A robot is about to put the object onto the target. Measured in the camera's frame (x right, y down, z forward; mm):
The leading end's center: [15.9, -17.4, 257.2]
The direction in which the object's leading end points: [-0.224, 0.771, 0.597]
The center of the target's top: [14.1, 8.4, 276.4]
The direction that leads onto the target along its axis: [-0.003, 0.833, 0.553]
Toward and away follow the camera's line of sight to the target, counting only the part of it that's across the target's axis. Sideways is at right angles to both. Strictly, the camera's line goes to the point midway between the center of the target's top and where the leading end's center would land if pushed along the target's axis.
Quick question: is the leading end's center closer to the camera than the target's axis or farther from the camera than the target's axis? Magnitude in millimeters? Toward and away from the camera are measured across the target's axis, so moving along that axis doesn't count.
closer, 2 mm
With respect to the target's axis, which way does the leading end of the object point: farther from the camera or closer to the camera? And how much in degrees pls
farther, 3°
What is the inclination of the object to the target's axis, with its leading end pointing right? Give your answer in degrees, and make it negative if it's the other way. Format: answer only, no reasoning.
-13
